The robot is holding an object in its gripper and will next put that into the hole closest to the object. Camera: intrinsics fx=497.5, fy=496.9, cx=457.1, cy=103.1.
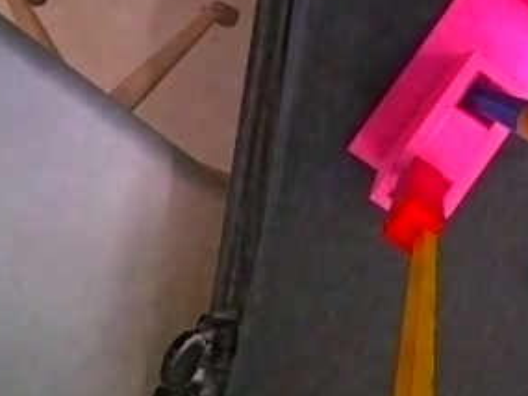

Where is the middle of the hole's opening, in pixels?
(420, 188)
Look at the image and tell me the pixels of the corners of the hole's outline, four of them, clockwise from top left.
(415, 155), (453, 182), (426, 221), (387, 194)
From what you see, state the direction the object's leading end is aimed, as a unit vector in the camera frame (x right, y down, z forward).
[-0.03, -0.15, 0.99]
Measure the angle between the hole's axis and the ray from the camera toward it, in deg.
14
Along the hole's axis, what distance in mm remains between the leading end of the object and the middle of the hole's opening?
Can't tell exactly when looking along the axis: roughly 0 to 9 mm. A side view would help.
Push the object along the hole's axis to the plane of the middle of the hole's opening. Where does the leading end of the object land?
(420, 175)
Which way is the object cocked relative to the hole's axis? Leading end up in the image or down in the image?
Up
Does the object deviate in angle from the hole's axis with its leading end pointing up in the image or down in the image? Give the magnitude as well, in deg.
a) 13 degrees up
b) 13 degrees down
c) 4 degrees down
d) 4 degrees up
d
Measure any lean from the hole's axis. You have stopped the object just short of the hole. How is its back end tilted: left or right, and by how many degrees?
Left, 3°
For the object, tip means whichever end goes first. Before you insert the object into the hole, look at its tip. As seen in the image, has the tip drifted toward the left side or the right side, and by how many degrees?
The right side, 3 degrees
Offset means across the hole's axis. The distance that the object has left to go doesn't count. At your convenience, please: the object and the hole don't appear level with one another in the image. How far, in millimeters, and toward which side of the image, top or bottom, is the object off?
Toward the top, 6.3 mm
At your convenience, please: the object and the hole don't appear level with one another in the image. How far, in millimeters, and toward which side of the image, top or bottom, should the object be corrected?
Toward the bottom, 6.3 mm
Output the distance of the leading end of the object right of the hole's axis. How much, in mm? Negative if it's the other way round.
0.0
